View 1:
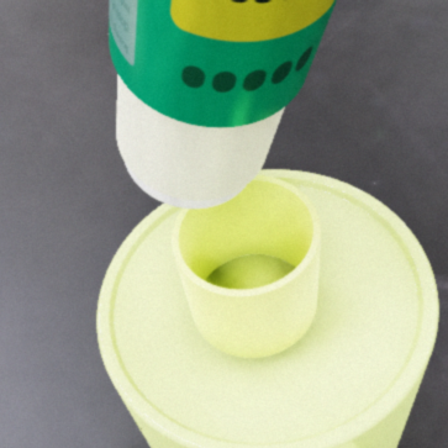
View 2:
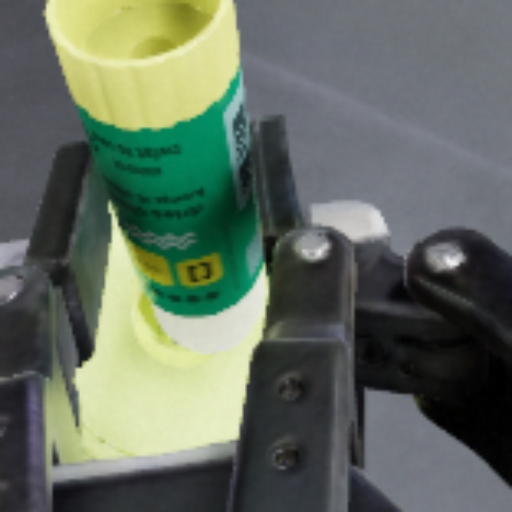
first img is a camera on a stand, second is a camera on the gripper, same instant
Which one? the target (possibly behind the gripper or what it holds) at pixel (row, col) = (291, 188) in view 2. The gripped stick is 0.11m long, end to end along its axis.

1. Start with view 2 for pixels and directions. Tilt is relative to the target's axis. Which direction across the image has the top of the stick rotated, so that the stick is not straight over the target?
Left
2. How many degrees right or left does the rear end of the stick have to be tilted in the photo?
10° right.
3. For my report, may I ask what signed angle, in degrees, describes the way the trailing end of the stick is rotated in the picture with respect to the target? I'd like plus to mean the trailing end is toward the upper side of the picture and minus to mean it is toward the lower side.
+13°
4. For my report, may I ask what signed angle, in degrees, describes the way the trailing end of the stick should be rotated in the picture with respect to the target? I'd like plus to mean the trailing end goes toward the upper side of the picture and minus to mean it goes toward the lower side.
-13°
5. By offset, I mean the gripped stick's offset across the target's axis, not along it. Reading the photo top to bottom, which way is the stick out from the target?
Toward the bottom
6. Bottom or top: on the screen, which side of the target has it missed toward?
bottom
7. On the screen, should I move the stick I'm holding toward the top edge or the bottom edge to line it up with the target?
top
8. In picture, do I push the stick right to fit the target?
No
